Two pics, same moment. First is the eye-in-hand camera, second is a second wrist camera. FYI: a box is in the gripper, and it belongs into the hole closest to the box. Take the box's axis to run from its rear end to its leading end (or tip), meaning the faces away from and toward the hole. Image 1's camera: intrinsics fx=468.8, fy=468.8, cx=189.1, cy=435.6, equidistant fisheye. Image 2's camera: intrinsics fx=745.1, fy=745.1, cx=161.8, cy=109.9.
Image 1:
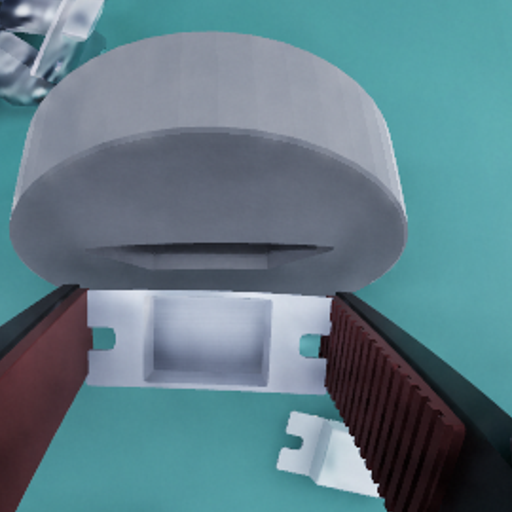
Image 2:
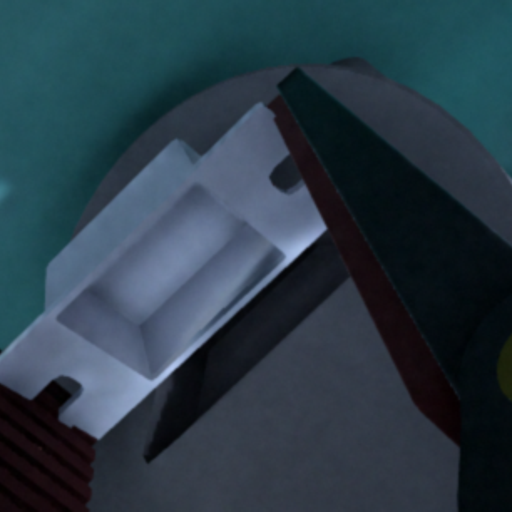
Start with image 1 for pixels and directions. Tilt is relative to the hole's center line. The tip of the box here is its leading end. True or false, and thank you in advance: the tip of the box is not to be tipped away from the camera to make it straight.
False

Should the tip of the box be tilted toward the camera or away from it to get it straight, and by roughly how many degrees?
Away from the camera, 25°

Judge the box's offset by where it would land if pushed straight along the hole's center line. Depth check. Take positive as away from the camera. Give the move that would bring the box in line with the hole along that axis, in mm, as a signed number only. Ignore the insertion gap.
-1.8
